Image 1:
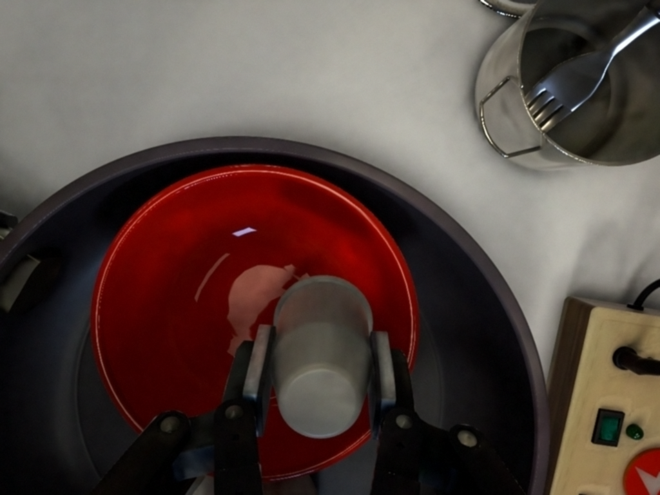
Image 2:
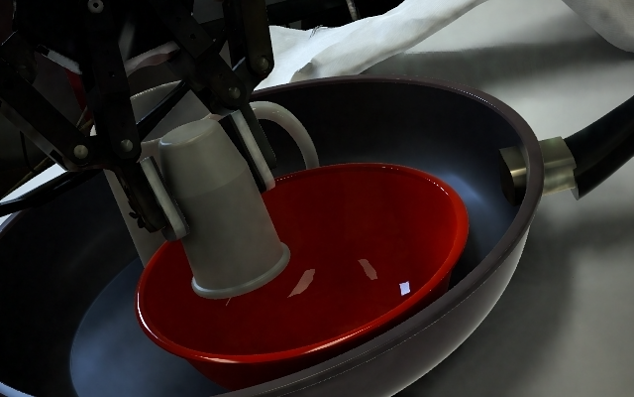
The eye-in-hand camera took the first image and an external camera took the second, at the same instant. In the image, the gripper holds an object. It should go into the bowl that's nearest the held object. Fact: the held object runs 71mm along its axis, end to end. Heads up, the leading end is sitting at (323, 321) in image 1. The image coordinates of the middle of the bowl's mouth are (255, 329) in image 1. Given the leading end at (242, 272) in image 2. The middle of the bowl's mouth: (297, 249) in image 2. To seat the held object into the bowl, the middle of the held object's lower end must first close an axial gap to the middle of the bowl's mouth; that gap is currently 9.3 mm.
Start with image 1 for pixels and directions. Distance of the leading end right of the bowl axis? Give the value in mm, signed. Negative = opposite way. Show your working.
Leading end at (323, 321), bowl at (255, 329)
Gap along the axis ≈ 9.3 mm
Pushed straight in, it lands at (323, 316)
Its miss has a component of 61.9 px right
Scale that way ≈ 2.02 px/mm
Offset = 61.9 / 2.02 = 30.6 mm
Answer: 30.6

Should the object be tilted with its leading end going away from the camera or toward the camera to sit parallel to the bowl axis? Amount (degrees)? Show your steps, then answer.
Leading end at (323, 321)
50 mm back along its center line: (321, 372)
If it were straight, that would be at (324, 357)
The difference has a component of 15.6 px away from the camera
At about 2.65 px/mm, that's 15.6 / 2.65 = 5.9 mm
Its tail end leans asin(5.9 / 50) = 7° that way, so its leading end points toward the camera
Answer: away, 7°

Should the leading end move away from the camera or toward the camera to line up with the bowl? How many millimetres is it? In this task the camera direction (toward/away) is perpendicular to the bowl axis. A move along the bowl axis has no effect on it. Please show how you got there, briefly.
Image 1: leading end at (323, 321), bowl at (255, 329)
Image 2: leading end at (242, 272), bowl at (297, 249)
Let g be the gap along the axis, d the offset away from image 1's camera, and s the offset to the right in image 1
s ≈ 30.6 mm
In image 1 it looks -17.0 mm out along the axis: 0.31 g + 0.93 d - 0.2 s = -17.0
In image 2 it looks -2.5 mm out along the axis: 0.86 g + 0.5 d - 0.11 s = -2.5
Solving: g = 9.7 mm, d = -14.9 mm
Answer: away, 14.9 mm
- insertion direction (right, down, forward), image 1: [-0.02, -0.11, 0.99]
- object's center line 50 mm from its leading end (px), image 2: (204, 174)
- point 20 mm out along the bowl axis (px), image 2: (286, 213)
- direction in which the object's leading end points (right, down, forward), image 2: [0.31, 0.88, 0.37]
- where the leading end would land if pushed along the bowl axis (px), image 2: (248, 289)
